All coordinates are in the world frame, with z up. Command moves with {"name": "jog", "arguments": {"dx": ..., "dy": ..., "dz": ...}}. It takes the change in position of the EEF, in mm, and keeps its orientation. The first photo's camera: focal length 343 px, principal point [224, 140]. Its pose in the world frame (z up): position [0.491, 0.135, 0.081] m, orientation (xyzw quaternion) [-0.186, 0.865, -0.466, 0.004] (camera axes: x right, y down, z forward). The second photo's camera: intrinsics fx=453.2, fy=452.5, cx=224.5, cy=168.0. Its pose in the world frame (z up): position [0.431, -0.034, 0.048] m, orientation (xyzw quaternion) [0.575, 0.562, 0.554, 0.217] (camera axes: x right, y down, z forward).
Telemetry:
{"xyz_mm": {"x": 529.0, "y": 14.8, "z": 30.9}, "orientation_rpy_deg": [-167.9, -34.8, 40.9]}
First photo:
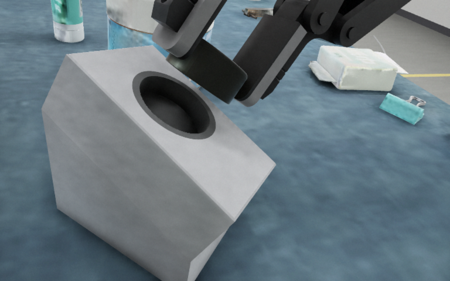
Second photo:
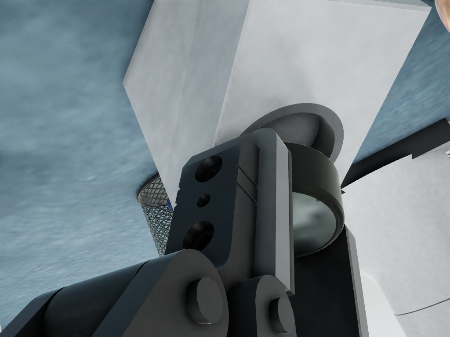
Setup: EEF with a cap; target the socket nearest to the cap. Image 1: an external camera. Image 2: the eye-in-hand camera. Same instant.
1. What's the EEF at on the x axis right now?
529.0
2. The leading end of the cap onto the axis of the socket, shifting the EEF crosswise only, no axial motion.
{"name": "jog", "arguments": {"dx": 0.7, "dy": 6.2, "dz": 1.1}}
